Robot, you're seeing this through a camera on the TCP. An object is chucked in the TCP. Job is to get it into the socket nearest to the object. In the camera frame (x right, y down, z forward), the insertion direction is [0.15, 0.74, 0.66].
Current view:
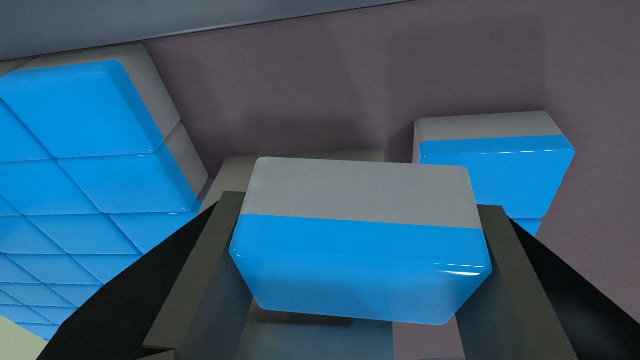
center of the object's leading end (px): x=351, y=273
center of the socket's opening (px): x=274, y=280
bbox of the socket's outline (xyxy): [185, 244, 355, 327]
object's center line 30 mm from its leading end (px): x=356, y=218
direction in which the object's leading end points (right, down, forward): [0.04, 0.64, 0.77]
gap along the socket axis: 7.1 mm
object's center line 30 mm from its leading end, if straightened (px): x=340, y=204
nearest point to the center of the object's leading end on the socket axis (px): x=269, y=268
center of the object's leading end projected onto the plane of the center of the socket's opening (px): x=353, y=285
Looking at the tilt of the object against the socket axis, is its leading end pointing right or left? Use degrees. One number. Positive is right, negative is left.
-4
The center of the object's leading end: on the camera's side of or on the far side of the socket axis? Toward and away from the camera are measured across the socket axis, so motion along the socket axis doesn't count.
camera's side
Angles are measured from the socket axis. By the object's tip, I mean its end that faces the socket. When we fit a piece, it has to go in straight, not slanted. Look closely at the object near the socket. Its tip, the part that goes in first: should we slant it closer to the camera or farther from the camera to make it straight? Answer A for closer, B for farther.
A
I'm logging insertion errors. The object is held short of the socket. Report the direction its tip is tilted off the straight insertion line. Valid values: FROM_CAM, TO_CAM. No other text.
FROM_CAM
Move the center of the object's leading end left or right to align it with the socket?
left
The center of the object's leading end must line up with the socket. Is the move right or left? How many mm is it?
left, 23.7 mm
